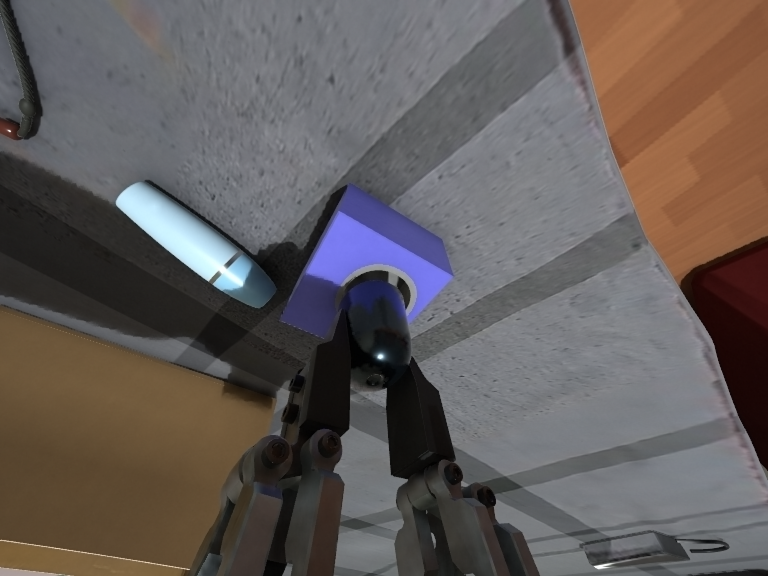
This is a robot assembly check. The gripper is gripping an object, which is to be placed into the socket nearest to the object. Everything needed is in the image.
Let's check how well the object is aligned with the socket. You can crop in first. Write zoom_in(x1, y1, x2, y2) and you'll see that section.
zoom_in(280, 250, 450, 420)
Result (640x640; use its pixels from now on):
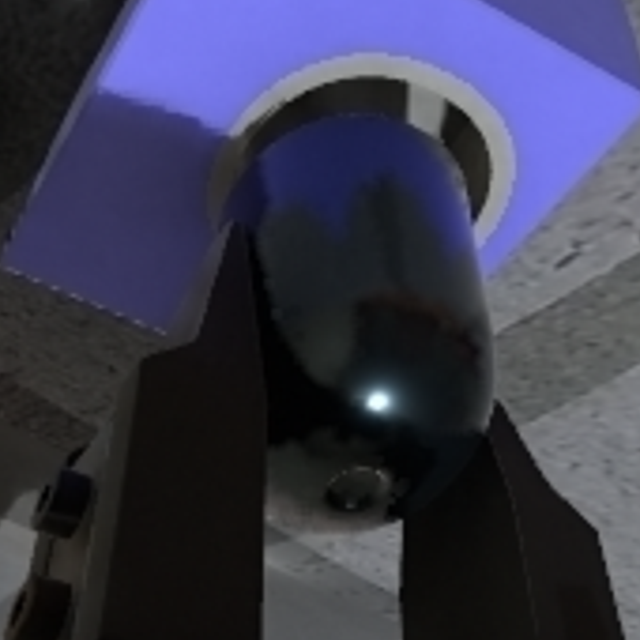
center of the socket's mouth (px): [358, 193]
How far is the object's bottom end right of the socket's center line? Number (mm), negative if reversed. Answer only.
-2.2
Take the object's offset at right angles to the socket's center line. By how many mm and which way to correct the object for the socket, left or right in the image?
2.2 mm right
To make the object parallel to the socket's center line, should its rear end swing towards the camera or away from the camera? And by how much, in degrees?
towards, 1 degree
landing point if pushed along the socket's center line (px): [343, 185]
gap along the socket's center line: 7.8 mm
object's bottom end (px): [340, 221]
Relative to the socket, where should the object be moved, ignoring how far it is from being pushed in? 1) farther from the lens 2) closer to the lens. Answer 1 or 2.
1
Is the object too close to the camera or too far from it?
Too close
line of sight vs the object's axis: 42 degrees
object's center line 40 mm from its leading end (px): [355, 477]
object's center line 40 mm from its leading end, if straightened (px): [317, 474]
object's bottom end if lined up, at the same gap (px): [356, 230]
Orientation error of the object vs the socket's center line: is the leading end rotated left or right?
left
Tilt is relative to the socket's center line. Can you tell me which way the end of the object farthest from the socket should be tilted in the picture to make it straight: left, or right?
Left
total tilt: 6 degrees
